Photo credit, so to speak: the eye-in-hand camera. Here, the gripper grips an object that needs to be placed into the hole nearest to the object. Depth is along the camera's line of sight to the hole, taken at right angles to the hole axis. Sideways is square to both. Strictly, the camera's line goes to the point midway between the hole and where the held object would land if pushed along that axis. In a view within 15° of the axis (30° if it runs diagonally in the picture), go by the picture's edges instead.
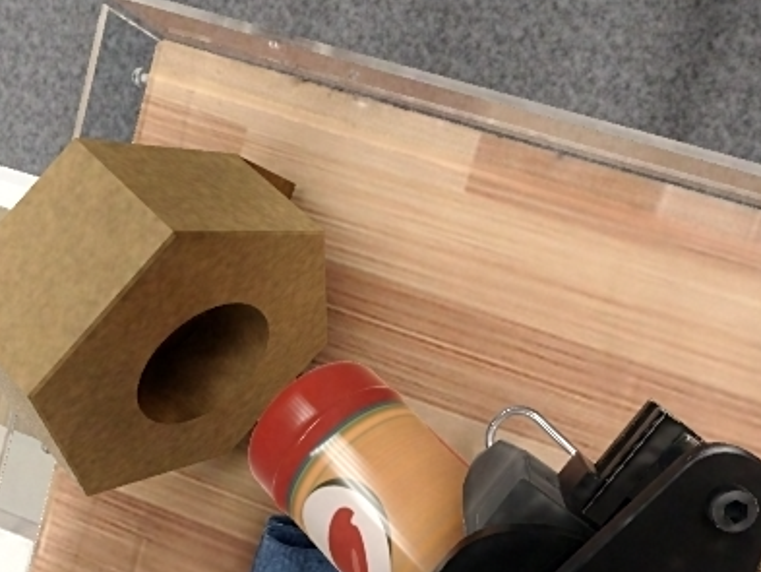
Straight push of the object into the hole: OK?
No. Swing the object's back end 5° away from the camera, pivoting on its leading end. Move the object 7.9 mm down in the image and 9.5 mm away from the camera. Then push it straight in.
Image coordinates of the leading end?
[307, 416]
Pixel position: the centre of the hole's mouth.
[207, 365]
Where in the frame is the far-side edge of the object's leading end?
[331, 442]
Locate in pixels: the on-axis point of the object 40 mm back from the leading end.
[430, 541]
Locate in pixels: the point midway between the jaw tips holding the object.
[464, 563]
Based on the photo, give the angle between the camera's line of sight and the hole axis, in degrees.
57°
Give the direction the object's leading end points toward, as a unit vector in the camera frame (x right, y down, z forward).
[-0.69, -0.62, 0.38]
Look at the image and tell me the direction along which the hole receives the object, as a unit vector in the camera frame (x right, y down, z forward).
[-0.71, -0.64, 0.29]
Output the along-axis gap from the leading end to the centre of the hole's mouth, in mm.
32.7 mm
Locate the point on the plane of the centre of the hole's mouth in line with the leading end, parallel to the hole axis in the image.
[215, 325]
